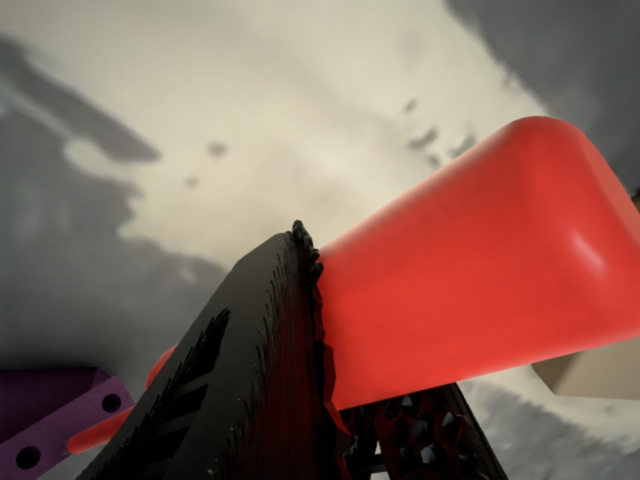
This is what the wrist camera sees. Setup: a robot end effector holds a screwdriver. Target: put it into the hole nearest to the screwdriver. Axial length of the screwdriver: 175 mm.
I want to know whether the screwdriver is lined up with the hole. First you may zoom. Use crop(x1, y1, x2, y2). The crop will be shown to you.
crop(0, 360, 120, 480)
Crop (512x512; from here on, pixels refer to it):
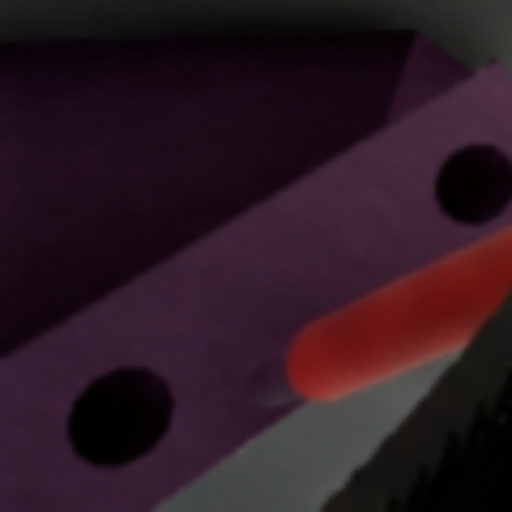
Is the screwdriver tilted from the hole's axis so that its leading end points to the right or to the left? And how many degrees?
left, 1 deg
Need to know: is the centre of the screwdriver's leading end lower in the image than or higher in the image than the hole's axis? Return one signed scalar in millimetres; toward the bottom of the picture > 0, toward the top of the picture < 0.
-2.0
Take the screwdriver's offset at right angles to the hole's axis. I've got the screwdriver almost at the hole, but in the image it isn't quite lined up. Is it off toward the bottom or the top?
top
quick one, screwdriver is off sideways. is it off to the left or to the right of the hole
to the right
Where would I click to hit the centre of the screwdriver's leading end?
(270, 384)
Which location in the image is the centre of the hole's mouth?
(121, 416)
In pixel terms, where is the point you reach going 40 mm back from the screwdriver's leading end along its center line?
(457, 301)
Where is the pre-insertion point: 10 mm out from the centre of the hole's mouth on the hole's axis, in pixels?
(152, 400)
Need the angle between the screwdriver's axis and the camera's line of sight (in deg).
16 deg
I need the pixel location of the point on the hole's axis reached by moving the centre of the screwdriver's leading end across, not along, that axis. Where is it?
(151, 401)
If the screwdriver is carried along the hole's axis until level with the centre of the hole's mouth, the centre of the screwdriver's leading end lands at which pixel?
(236, 399)
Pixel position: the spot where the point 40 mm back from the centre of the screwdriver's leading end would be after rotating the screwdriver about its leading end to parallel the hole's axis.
(443, 304)
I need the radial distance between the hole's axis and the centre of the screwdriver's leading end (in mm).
8.2 mm
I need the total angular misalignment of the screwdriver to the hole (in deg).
1 deg
